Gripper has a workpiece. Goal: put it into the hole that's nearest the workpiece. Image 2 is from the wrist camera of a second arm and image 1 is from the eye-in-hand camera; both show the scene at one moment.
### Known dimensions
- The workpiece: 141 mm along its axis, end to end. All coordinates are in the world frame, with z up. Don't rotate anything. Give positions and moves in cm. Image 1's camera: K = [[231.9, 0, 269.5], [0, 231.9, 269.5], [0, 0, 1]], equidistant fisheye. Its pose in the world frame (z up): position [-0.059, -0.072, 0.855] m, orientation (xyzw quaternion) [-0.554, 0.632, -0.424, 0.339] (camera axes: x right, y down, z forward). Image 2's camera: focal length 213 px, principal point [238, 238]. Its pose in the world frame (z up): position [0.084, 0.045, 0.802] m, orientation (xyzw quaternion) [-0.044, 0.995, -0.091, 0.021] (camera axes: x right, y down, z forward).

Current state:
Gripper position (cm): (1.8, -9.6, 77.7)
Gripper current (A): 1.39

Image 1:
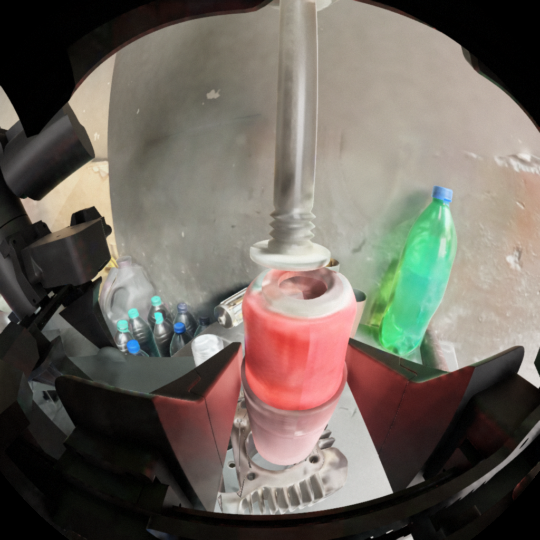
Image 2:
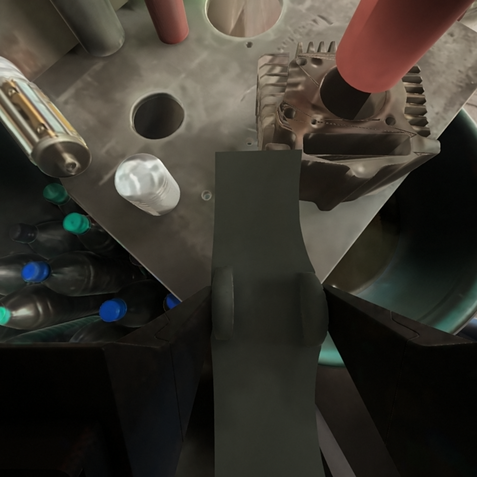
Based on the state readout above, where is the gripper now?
(1.8, -9.6, 77.7)
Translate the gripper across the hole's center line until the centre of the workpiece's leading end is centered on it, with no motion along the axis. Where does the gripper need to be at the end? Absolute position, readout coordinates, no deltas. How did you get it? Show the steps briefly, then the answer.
Now at (1.8, -9.6, 77.7)
Move by (0.2, 0.5, 0.0)
x: 1.8 + 0.2 = 2.0
y: -9.6 + 0.5 = -9.1
z: 77.7 + 0.0 = 77.7
=> (2.0, -9.1, 77.7)
